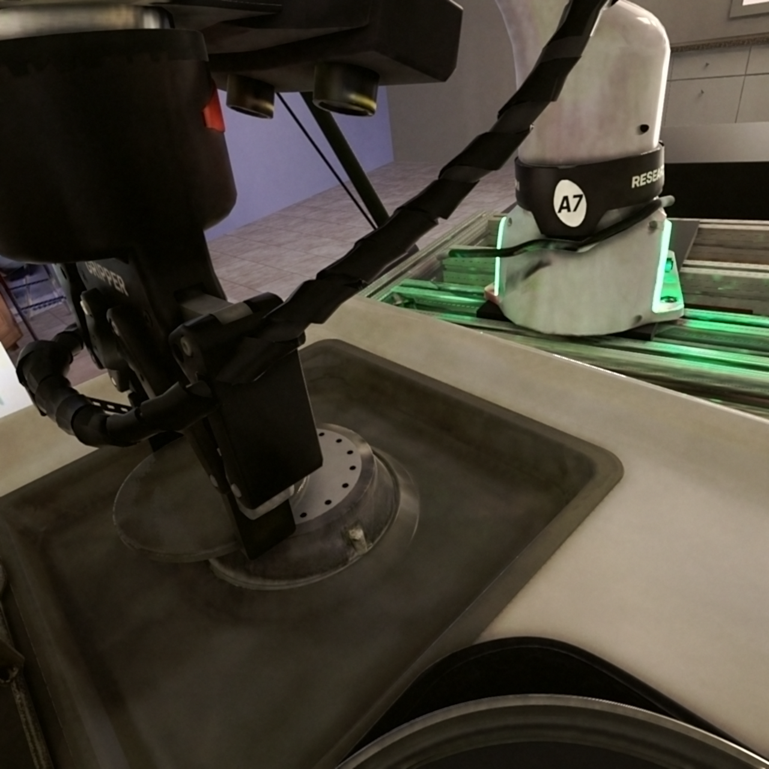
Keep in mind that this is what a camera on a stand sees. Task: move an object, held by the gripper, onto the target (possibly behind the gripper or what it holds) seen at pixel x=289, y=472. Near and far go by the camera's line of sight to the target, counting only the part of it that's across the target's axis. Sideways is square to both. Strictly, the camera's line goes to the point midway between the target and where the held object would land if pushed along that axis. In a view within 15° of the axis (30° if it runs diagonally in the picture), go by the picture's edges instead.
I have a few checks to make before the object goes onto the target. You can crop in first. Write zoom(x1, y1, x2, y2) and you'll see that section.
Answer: zoom(0, 290, 460, 750)
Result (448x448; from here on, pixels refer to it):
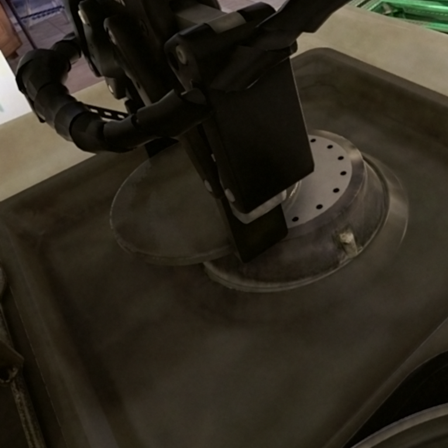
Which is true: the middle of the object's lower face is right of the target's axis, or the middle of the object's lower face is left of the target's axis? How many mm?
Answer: Left, 32 mm
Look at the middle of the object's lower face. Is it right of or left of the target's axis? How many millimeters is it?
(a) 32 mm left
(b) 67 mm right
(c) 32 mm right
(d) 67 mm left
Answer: a
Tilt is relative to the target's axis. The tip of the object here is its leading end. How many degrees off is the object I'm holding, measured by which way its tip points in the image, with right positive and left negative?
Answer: -1.9°
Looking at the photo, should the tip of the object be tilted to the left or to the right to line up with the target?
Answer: To the right.
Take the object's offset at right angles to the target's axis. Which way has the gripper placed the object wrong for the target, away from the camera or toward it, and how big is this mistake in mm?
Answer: Toward the camera, 2 mm.
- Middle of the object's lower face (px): (210,191)
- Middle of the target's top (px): (281,177)
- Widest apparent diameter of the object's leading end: 198 px
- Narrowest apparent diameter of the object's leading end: 117 px
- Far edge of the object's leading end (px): (198,142)
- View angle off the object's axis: 51.4 degrees
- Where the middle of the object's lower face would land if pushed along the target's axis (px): (216,205)
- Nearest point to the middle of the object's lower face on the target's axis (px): (277,163)
